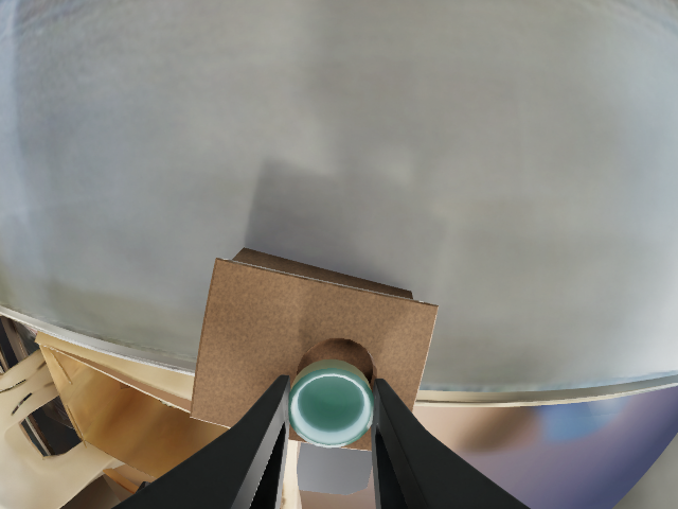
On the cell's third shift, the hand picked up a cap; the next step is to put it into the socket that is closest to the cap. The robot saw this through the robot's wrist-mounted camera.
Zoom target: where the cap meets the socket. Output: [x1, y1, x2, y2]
[250, 310, 400, 460]
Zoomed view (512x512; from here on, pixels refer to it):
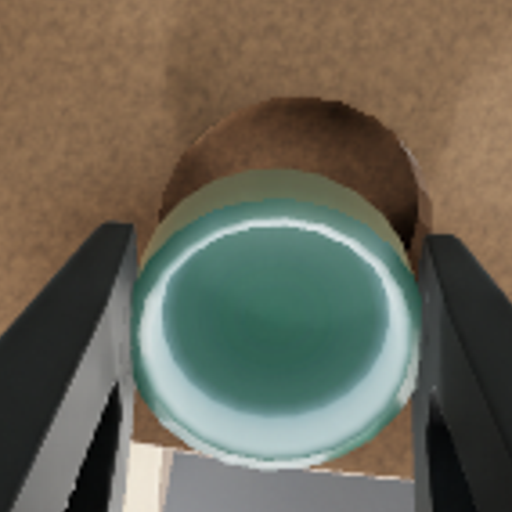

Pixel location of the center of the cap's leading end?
(275, 299)

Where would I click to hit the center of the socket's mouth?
(297, 230)

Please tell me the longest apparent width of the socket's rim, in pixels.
277 px

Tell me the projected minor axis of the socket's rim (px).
256 px

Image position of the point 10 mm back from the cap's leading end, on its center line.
(275, 336)

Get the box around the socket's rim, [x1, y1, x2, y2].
[157, 96, 432, 355]

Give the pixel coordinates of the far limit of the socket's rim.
(335, 348)

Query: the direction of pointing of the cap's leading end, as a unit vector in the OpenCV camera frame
[-0.03, 0.05, 1.00]

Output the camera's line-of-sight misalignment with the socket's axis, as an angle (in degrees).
18.9°

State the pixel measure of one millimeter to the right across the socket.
9.3

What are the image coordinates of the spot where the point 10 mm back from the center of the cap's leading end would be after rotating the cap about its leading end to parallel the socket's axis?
(285, 336)

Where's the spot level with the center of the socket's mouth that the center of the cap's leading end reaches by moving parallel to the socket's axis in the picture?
(267, 270)

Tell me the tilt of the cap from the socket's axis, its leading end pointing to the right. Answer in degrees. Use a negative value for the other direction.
4.8

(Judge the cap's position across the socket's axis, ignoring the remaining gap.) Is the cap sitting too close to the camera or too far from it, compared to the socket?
Too far

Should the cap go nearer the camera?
Yes

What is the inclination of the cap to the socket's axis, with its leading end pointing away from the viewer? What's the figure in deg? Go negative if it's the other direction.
1.6

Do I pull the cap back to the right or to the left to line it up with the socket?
right

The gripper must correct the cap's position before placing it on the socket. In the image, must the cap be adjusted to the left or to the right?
To the right
